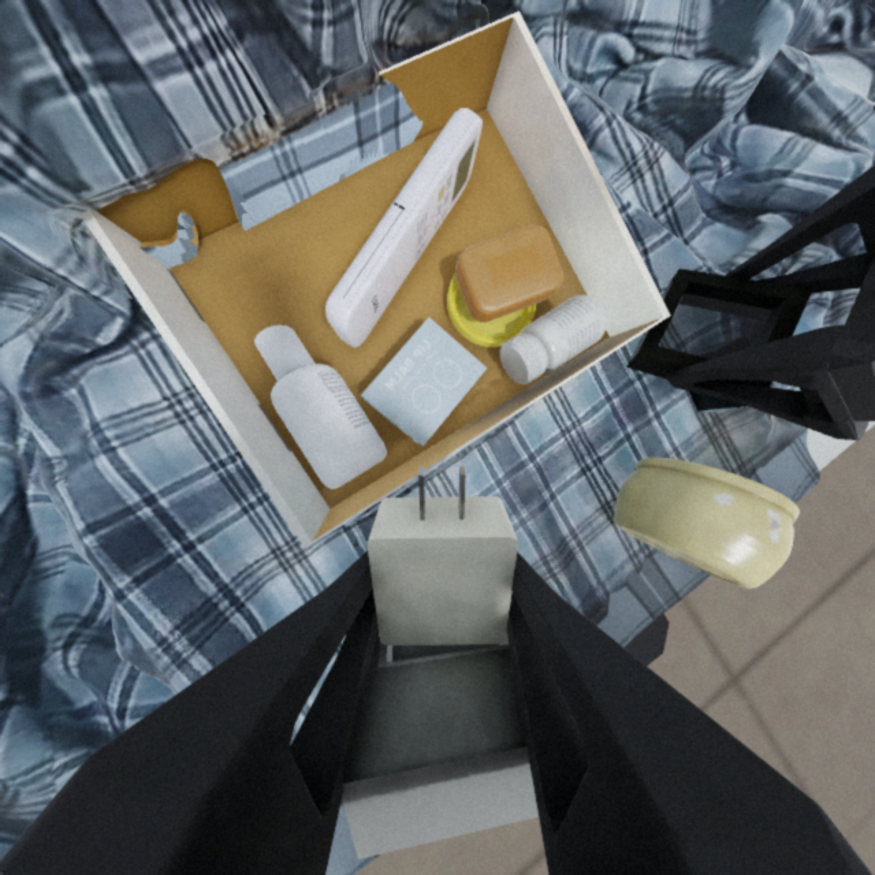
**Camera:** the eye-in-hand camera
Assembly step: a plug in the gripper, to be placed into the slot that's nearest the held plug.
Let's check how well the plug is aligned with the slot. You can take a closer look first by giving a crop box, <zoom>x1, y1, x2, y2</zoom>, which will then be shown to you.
<zoom>300, 360, 650, 710</zoom>
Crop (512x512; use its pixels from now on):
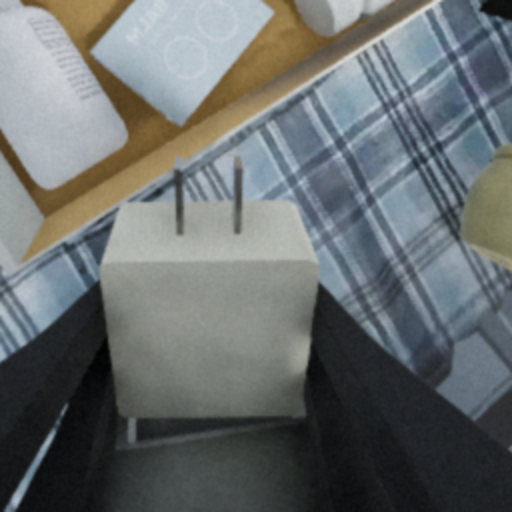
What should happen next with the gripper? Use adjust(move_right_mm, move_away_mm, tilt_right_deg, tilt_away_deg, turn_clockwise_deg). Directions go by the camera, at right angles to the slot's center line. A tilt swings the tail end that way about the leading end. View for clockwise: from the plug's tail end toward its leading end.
adjust(2.0, 0.5, 0, 2, -7)
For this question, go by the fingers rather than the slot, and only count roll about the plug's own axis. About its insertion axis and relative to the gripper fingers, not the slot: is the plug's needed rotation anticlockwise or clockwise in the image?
clockwise
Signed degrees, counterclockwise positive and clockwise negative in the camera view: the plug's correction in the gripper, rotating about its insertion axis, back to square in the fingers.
-3°
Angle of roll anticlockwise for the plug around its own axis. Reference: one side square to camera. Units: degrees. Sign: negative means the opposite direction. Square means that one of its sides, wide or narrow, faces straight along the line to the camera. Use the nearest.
1
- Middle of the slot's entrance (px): [216, 381]
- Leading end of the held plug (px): [209, 375]
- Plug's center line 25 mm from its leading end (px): [208, 306]
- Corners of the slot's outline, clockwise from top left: [131, 353], [285, 334], [316, 414], [127, 443]
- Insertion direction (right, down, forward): [0.01, 0.94, 0.33]
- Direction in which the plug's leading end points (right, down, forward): [0.01, 0.93, 0.36]
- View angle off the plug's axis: 35°
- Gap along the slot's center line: 3 mm
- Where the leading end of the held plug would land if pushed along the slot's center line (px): [209, 383]
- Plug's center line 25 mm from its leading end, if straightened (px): [208, 304]
